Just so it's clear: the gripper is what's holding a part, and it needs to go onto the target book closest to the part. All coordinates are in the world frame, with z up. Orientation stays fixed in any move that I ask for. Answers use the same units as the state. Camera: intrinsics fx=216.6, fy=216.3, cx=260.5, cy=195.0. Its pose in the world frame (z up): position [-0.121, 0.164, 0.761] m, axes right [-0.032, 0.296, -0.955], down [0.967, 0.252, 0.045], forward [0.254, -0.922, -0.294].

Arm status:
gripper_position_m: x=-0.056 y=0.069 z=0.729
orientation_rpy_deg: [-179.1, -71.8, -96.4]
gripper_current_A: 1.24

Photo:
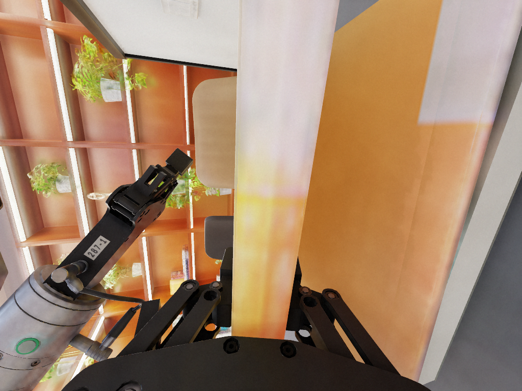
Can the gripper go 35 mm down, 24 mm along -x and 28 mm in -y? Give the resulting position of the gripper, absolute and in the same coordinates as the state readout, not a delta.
x=-0.080 y=0.041 z=0.694
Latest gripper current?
1.24 A
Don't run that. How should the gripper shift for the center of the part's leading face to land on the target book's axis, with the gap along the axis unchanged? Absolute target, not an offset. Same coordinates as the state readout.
x=-0.064 y=0.068 z=0.729
